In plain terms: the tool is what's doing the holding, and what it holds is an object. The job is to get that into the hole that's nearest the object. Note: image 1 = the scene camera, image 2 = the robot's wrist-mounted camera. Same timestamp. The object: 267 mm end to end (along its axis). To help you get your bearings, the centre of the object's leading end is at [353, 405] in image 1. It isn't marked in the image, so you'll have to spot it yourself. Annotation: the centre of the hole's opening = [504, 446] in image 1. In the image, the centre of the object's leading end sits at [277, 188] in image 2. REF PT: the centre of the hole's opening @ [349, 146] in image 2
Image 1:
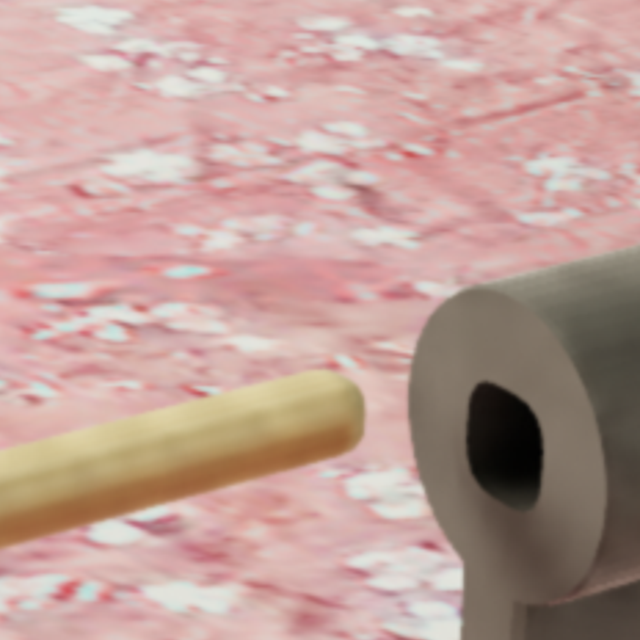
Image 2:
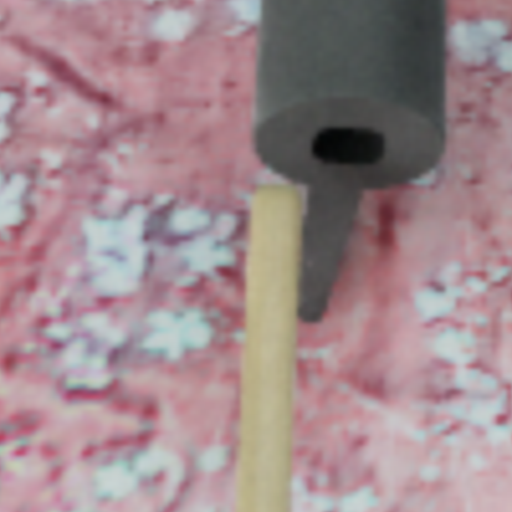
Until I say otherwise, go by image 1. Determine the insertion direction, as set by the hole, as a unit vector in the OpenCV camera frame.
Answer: [0.81, -0.16, 0.56]
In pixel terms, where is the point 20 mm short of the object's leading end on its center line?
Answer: [153, 458]
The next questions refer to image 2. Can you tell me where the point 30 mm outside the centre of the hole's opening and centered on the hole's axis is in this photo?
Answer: [343, 341]
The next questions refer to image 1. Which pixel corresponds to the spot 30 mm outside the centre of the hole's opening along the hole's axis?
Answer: [205, 528]
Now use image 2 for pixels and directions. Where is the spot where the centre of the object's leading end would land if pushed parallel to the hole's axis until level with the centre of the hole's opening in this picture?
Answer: [279, 135]
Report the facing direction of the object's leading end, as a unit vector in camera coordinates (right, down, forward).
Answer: [0.02, -0.98, 0.21]
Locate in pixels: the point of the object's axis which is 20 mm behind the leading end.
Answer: [270, 320]
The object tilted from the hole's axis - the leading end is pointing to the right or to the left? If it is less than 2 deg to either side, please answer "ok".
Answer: ok
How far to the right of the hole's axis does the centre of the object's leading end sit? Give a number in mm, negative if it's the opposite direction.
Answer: -9.6
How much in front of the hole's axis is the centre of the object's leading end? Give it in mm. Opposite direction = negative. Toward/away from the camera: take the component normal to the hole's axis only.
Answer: +2.5
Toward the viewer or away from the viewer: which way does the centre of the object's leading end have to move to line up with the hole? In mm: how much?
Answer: 2.5 mm away
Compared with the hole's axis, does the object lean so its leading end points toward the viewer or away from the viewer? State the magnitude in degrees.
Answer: 0 deg
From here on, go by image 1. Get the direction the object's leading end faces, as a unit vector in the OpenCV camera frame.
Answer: [0.81, -0.17, 0.56]
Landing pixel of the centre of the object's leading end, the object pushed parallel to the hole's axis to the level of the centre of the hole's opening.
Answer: [434, 384]
